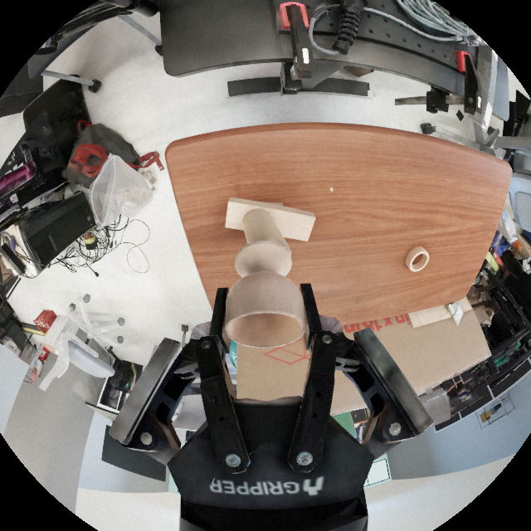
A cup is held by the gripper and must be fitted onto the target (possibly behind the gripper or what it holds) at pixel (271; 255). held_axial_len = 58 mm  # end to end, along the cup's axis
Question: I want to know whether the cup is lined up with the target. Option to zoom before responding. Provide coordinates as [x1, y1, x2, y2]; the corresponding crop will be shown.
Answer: [210, 190, 370, 350]
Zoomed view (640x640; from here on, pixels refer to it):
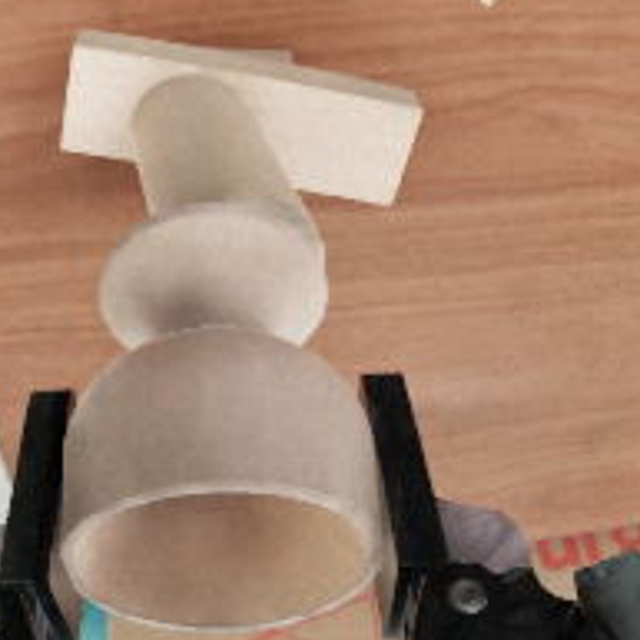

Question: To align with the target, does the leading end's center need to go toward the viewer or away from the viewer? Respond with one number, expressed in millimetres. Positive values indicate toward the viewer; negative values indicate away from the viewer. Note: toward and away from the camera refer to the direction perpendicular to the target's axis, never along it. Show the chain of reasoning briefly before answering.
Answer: Leading end at (212, 286), target at (244, 262)
Gap along the axis ≈ 9.7 mm
Pushed straight on, it lands at (212, 257)
Its miss has a component of 7.6 px toward the viewer
Scale that way ≈ 4.3 px/mm
Offset = 7.6 / 4.3 = 1.8 mm
Answer: -1.8

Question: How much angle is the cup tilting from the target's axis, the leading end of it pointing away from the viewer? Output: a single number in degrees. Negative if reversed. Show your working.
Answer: Leading end at (212, 286)
50 mm back along its center line: (220, 525)
If it were straight, that would be at (218, 493)
The difference has a component of 34.6 px away from the viewer
At about 4.45 px/mm, that's 34.6 / 4.45 = 7.8 mm
Its tail end leans asin(7.8 / 50) = 9° that way, so its leading end points toward the viewer
Answer: -9

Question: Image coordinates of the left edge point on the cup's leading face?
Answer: (101, 292)

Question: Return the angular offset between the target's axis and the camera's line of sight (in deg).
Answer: 34°
